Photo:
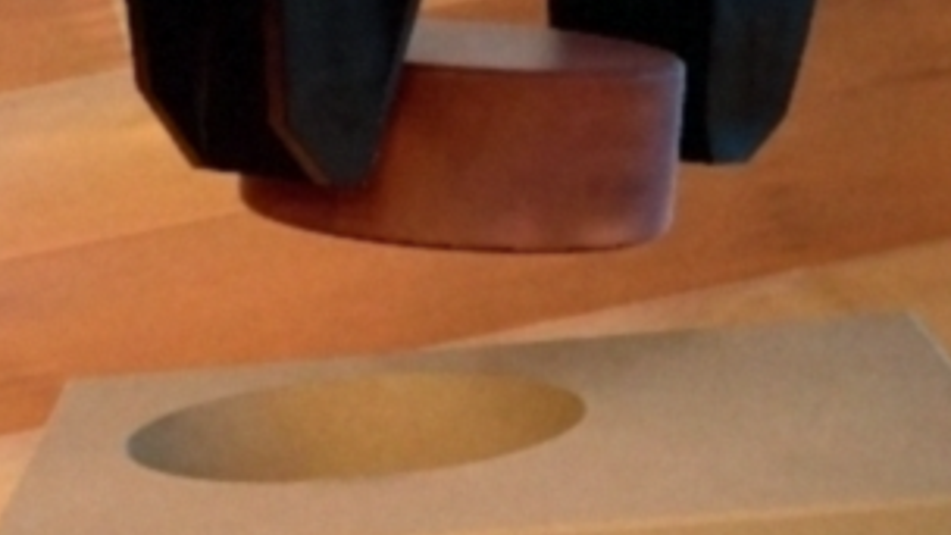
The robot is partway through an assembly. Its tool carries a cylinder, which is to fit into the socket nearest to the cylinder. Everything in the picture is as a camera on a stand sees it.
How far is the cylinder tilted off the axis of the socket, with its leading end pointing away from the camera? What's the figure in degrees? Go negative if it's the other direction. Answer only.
0.3
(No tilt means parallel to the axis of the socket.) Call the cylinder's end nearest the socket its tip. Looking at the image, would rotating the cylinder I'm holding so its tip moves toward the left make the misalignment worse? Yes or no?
Yes
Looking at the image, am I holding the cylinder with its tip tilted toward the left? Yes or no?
Yes
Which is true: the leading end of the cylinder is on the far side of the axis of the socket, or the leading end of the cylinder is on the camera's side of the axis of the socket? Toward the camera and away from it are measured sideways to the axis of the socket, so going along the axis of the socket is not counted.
far side
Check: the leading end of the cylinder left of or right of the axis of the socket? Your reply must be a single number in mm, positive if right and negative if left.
10.8
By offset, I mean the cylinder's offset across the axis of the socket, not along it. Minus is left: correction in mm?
-10.8 mm
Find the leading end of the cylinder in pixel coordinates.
[452, 216]
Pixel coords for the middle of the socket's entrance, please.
[354, 424]
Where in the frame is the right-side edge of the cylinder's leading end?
[669, 230]
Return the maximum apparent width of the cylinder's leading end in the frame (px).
432
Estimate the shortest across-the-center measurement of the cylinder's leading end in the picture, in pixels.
70
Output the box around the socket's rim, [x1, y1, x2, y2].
[125, 373, 586, 483]
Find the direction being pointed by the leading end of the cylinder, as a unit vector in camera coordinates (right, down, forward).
[-0.06, 0.97, 0.23]
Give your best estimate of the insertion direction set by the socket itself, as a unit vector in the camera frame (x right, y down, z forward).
[0.10, 0.97, 0.22]
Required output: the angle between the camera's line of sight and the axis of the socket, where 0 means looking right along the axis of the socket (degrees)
77.2
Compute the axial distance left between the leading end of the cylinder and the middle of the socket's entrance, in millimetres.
16.8
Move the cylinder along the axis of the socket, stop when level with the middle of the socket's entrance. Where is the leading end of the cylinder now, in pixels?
[466, 389]
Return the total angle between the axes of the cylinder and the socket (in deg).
8.9
